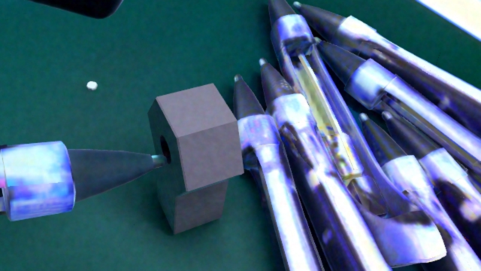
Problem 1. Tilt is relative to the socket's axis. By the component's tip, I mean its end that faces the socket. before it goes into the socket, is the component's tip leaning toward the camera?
no
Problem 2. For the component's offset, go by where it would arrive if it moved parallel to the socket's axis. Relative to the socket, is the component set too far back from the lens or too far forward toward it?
Too far forward toward the lens, 6.8 mm.
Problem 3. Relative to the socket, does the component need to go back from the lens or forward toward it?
Back from the lens, 6.8 mm.
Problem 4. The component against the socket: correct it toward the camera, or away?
away
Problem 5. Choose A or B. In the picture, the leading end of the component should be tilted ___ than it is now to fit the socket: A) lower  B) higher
B
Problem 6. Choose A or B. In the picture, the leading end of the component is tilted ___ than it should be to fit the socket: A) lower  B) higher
A
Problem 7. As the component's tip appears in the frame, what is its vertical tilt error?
Tip tilted down
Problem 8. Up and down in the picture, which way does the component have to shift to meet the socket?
Up
